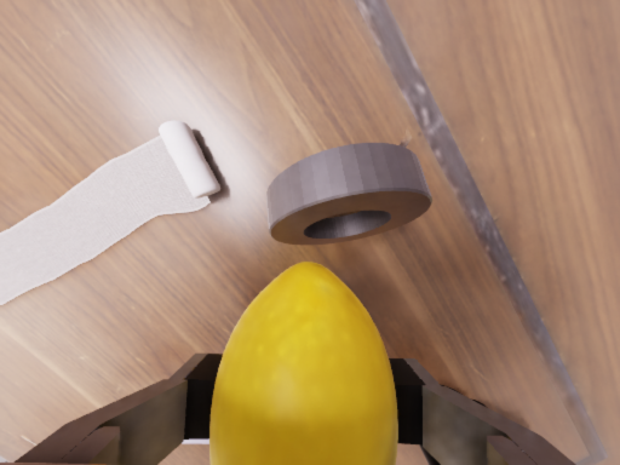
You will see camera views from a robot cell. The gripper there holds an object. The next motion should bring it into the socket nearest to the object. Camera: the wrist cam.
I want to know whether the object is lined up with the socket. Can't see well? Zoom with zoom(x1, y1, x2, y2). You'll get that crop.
zoom(190, 105, 550, 465)
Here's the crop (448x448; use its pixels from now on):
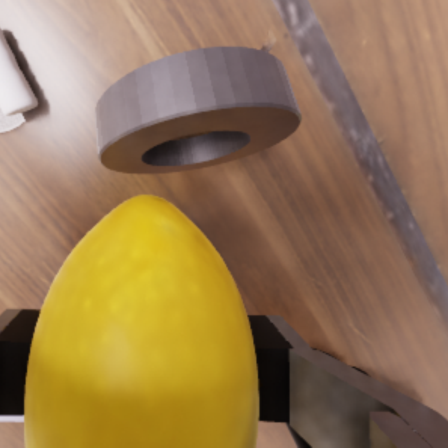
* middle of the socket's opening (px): (194, 151)
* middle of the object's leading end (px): (147, 194)
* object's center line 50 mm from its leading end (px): (143, 371)
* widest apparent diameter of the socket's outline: 112 px
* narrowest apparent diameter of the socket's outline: 29 px
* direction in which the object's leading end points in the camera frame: [0.02, -1.00, 0.05]
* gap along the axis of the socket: 11.7 mm
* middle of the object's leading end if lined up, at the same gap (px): (201, 188)
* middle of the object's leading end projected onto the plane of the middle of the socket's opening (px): (142, 156)
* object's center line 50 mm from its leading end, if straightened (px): (175, 401)

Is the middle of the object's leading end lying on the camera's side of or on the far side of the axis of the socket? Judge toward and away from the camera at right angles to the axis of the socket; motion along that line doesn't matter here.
camera's side

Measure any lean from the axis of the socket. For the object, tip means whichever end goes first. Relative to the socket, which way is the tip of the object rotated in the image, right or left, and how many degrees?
Right, 10.3 degrees

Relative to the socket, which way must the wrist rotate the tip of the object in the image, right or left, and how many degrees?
Left, 10.3 degrees

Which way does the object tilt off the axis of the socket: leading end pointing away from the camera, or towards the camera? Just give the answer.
towards
